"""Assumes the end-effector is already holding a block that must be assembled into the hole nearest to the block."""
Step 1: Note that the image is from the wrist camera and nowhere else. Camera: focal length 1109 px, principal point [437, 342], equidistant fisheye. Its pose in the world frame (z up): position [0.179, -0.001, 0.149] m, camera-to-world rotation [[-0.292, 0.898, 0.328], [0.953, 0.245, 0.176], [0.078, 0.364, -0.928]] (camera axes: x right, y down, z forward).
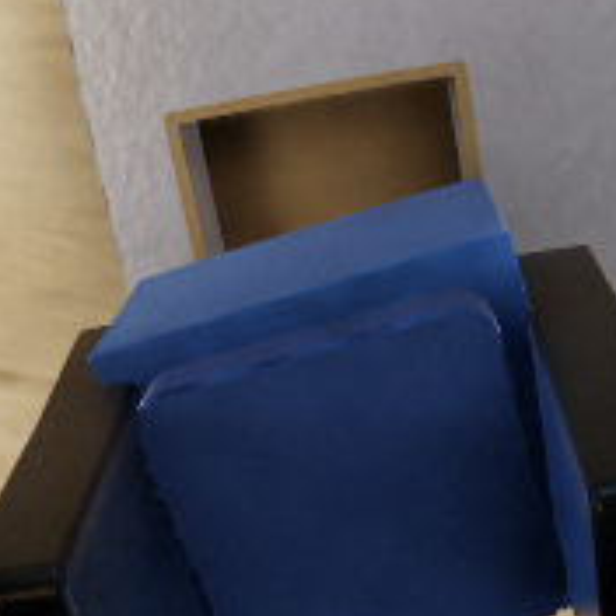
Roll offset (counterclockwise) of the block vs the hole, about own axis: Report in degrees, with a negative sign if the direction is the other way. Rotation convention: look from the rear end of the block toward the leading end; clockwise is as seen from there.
+7
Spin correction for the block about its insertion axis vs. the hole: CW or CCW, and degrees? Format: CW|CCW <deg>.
CW 7
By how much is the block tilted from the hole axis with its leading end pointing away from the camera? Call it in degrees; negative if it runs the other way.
+1
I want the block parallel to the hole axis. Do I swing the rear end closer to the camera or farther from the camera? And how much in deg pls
farther, 1°
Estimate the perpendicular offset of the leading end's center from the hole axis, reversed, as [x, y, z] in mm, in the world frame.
[-3.4, -3.1, 0.0]
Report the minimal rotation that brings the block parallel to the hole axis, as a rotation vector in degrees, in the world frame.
[-1, 1, 0]
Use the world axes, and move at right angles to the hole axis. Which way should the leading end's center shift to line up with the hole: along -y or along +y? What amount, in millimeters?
-y, 3 mm
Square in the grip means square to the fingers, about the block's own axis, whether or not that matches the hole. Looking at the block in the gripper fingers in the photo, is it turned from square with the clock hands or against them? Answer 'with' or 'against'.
against
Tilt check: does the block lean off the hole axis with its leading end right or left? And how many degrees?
right, 1°
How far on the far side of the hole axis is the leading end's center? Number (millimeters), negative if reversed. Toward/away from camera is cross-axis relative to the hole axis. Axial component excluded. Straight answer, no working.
+4
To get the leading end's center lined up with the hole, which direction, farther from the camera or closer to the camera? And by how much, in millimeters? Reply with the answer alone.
closer, 4 mm
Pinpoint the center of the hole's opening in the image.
[339, 231]
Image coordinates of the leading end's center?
[360, 389]
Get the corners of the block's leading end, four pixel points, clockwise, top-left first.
[136, 279], [482, 174], [568, 488], [256, 574]
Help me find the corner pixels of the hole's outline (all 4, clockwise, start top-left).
[177, 124], [454, 74], [492, 333], [235, 378]
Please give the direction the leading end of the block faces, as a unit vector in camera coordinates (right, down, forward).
[-0.06, -0.35, 0.94]
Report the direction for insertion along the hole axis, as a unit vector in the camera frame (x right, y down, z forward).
[-0.08, -0.36, 0.93]
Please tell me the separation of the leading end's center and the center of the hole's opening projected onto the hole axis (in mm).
38 mm
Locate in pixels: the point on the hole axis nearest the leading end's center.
[337, 347]
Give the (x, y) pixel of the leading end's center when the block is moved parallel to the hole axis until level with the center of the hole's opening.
[356, 263]
